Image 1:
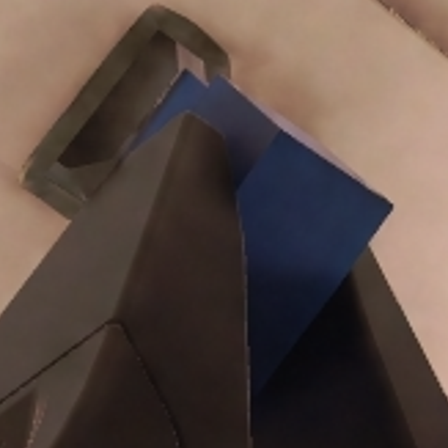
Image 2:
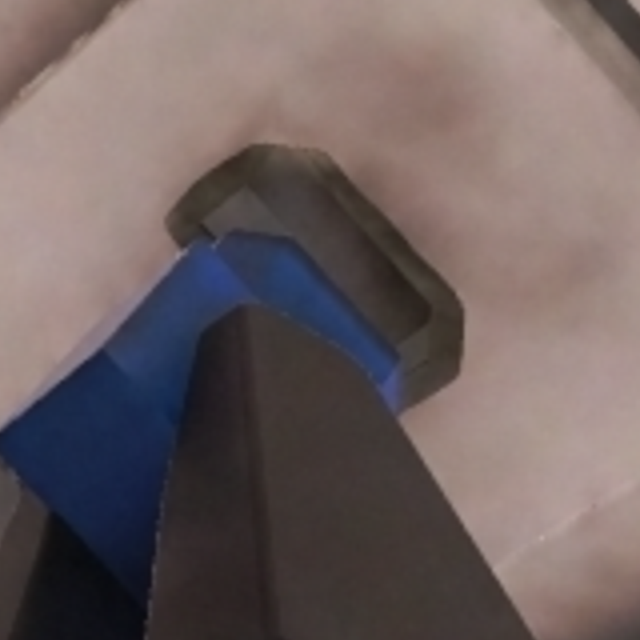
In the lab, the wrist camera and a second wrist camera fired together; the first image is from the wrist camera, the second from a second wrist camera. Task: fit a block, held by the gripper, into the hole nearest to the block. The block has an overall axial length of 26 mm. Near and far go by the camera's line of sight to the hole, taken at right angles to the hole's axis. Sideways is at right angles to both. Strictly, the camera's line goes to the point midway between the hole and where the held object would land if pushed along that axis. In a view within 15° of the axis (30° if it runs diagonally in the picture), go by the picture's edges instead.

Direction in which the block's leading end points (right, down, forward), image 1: [-0.24, -0.19, 0.95]

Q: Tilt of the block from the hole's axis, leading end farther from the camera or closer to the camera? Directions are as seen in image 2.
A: Closer
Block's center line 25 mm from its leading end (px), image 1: (257, 275)
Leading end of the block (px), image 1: (167, 167)
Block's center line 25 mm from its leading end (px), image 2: (160, 516)
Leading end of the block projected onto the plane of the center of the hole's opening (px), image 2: (336, 278)

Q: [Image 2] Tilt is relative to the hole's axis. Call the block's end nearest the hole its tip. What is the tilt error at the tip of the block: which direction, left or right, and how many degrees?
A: Right, 4°

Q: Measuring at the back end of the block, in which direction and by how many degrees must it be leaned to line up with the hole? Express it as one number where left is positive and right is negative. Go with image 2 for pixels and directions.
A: -4°
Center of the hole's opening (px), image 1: (137, 128)
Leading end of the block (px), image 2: (305, 330)
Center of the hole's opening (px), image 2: (328, 280)
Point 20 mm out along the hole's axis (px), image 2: (248, 411)
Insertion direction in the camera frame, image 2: [0.35, -0.48, 0.80]
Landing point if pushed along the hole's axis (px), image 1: (140, 133)
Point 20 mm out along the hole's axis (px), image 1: (206, 217)
